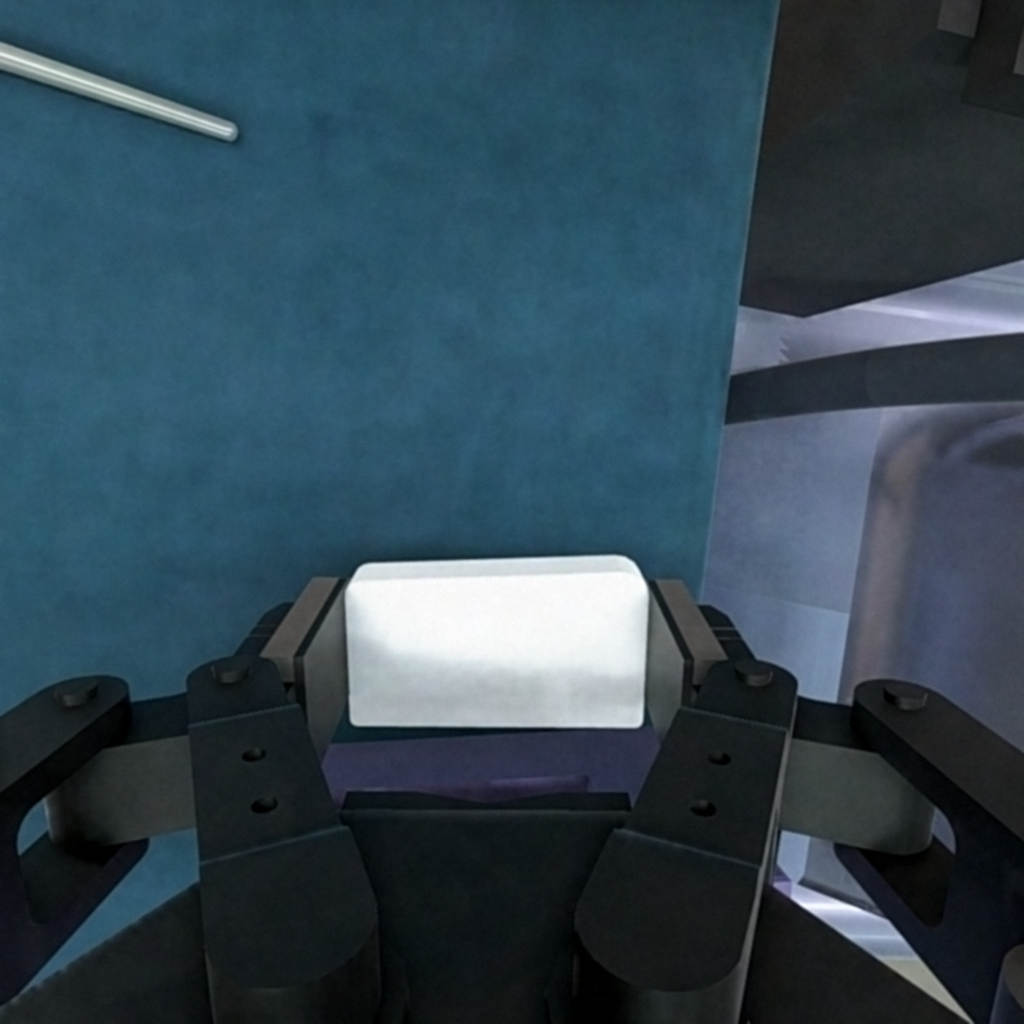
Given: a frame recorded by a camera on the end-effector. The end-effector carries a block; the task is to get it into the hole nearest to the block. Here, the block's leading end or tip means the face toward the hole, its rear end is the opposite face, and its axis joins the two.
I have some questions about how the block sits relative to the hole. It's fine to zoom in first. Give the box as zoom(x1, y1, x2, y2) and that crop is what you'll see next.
zoom(120, 424, 720, 1024)
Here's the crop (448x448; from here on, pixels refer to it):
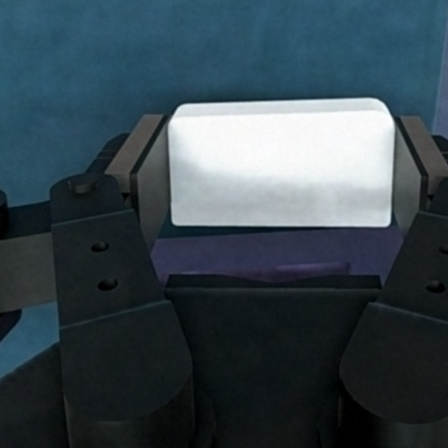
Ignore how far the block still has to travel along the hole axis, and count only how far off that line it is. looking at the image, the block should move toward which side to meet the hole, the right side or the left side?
the left side
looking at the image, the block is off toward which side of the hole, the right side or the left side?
the right side
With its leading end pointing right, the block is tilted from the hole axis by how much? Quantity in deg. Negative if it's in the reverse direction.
0
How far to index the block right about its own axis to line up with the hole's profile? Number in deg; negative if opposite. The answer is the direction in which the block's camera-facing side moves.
7
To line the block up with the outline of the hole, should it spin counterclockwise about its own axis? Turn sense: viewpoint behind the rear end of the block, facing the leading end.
Yes
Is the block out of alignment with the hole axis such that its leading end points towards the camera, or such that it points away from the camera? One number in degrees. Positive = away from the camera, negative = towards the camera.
8
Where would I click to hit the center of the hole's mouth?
[249, 278]
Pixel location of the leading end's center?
[281, 216]
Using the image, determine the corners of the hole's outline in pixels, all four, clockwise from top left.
[143, 274], [348, 261], [359, 282], [137, 297]
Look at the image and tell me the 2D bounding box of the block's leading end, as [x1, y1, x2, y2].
[171, 204, 390, 228]
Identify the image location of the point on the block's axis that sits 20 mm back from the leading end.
[281, 145]
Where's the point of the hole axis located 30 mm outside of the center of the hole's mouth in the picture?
[247, 168]
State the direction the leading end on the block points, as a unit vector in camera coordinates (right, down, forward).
[-0.01, 0.97, 0.25]
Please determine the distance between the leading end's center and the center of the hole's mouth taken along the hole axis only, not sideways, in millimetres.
17
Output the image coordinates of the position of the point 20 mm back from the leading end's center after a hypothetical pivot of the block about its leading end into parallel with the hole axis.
[280, 142]
